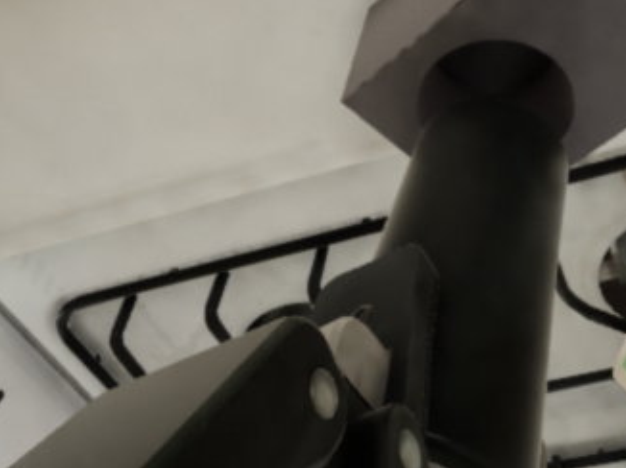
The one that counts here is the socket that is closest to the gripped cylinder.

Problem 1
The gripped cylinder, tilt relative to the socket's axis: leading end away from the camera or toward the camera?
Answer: Away
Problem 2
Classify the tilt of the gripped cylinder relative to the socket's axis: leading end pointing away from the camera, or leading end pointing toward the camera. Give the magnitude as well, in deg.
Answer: 5° away
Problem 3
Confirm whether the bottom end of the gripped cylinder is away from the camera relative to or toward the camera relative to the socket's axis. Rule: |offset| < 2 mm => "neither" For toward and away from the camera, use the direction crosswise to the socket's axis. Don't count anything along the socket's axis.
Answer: Away
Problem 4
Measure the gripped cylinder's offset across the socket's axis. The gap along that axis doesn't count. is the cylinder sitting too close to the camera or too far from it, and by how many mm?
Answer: too far from the camera, 7.2 mm
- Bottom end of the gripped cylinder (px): [491, 162]
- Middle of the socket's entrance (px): [495, 107]
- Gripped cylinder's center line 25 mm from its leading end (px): [475, 224]
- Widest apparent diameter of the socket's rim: 158 px
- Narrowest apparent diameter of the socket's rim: 128 px
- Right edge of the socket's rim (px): [574, 106]
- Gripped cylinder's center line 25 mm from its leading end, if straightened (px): [492, 232]
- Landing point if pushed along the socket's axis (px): [490, 127]
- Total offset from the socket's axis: 0.0073 m
